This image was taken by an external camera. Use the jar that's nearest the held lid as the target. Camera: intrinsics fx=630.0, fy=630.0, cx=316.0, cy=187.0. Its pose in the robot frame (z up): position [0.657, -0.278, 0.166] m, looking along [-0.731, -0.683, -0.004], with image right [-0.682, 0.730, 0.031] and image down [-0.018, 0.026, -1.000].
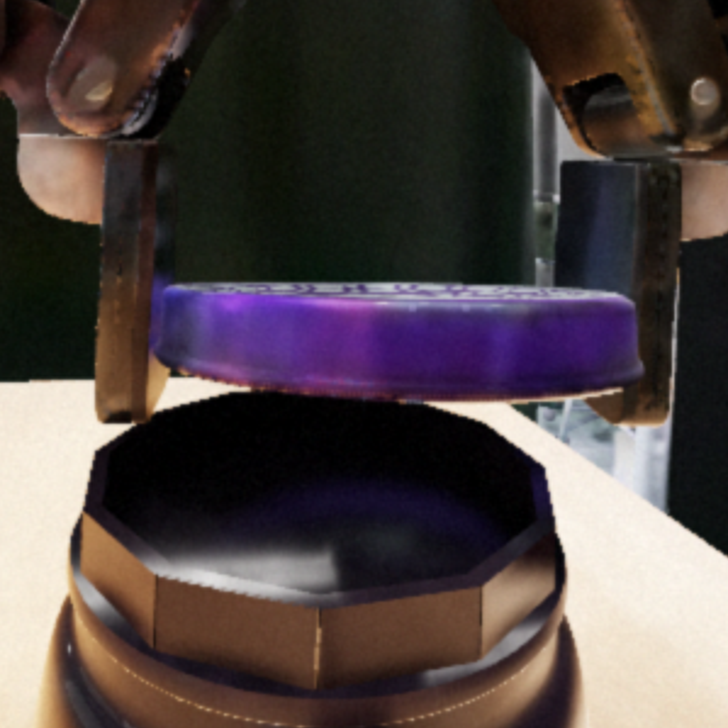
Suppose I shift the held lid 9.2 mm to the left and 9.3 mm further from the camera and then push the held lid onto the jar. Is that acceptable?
Not yet. That move goes the wrong way. Swing the held lid's top 7° nearer to the camera, pivoting on its leading end. Shift the held lid 9.2 mm to the left and 9.3 mm nearer to the camera. Then guide it straight on.

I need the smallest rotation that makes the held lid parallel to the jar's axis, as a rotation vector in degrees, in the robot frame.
[-5, 5, 0]

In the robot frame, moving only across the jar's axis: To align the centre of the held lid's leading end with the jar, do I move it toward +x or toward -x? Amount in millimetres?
+x, 13.0 mm

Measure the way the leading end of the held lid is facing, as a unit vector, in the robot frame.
[0.09, 0.09, -0.99]

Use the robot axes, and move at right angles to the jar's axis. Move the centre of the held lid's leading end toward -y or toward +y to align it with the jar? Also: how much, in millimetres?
-y, 1.3 mm
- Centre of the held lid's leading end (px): (388, 355)
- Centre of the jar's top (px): (319, 457)
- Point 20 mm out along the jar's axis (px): (323, 308)
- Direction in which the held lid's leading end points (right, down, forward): [-0.02, 0.99, -0.13]
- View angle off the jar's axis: 67°
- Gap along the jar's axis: 11.7 mm
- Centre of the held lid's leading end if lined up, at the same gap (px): (321, 370)
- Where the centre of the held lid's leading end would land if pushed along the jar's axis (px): (385, 434)
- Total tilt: 7°
